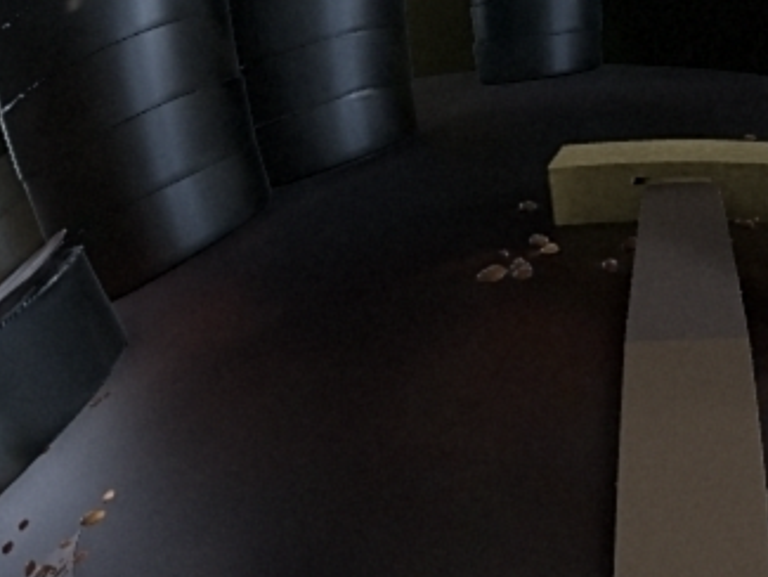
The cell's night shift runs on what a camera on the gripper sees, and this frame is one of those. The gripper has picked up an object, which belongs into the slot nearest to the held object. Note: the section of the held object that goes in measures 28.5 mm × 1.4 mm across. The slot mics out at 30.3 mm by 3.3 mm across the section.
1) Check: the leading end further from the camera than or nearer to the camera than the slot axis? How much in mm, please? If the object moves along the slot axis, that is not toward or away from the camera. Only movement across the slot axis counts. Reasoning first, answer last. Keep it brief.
Leading end at (680, 183), slot at (672, 180)
Gap along the axis ≈ 2.4 mm
Pushed straight in, it lands at (680, 181)
Its miss has a component of 0.8 px further from the camera
Scale that way ≈ 2.33 px/mm
Offset = 0.8 / 2.33 = 0.3 mm
So: 0.3 mm further
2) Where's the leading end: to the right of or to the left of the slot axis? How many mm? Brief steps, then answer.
Leading end at (680, 183), slot at (672, 180)
Gap along the axis ≈ 2.4 mm
Pushed straight in, it lands at (680, 181)
Its miss has a component of 8.5 px to the right
Scale that way ≈ 2.65 px/mm
Offset = 8.5 / 2.65 = 3.2 mm
So: 3.2 mm right
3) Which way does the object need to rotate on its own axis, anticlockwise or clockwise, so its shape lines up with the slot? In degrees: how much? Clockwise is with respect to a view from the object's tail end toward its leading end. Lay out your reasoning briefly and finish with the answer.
Across its leading end, its midline runs from (651, 184) to (710, 182)
Matched to the slot, that would run from (651, 184) to (710, 183)
So it's rolled about 2° anticlockwise
So: 2° clockwise
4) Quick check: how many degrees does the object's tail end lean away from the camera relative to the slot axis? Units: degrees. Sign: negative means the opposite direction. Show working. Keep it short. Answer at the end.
If it were straight, the object would be seen about 16° from end-on
It's seen about 20° from end-on
Its tail end leans 20 - 16 = 4° further from the camera, so its leading end points nearer to the camera
So: 4
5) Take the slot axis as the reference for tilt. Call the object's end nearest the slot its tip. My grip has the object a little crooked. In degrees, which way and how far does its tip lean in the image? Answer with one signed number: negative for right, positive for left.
2°
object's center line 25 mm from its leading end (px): (681, 206)
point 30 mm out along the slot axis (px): (670, 203)
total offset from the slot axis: 3.2 mm
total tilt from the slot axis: 4°
